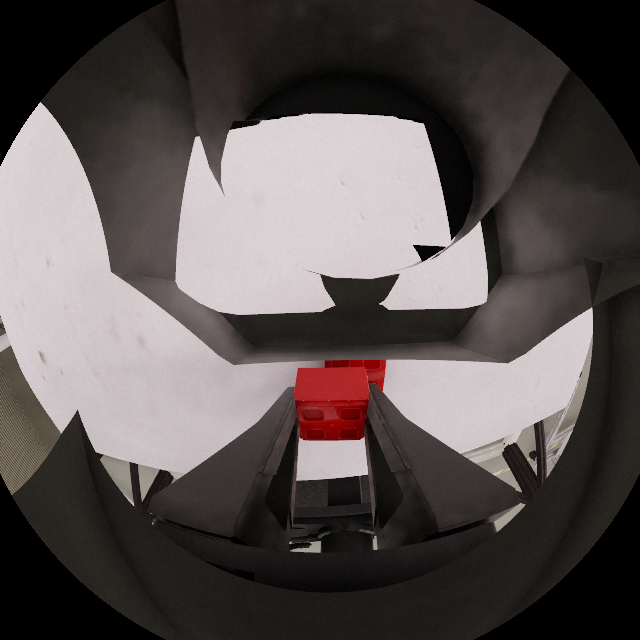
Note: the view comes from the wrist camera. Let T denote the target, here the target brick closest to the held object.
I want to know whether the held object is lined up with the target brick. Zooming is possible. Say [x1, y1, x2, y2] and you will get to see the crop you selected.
[230, 300, 420, 490]
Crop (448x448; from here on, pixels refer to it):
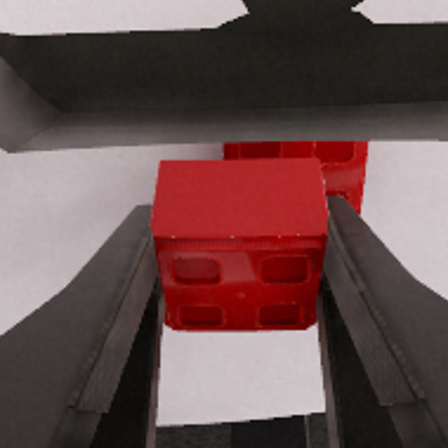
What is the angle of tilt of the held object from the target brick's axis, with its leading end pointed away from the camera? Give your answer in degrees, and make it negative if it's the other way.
-10
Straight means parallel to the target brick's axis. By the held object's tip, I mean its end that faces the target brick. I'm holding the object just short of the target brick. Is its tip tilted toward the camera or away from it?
Toward the camera.
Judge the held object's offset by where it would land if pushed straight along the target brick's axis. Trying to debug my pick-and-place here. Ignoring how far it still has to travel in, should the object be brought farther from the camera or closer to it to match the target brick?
Closer
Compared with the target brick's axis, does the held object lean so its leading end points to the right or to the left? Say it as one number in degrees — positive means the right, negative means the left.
1
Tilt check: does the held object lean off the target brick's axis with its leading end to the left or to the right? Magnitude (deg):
right, 1°
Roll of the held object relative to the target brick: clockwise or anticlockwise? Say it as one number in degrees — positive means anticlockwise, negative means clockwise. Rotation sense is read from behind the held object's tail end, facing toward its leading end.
0
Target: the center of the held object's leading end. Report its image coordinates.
(239, 212)
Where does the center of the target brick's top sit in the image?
(296, 179)
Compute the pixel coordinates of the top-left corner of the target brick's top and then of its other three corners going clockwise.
(227, 122), (368, 118), (356, 227), (230, 231)
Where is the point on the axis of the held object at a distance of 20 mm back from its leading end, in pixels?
(240, 291)
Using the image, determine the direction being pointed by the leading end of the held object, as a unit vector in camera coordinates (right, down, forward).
[0.03, -0.53, 0.84]
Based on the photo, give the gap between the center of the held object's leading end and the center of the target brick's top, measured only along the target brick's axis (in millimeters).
5.3 mm
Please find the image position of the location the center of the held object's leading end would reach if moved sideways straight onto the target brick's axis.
(298, 193)
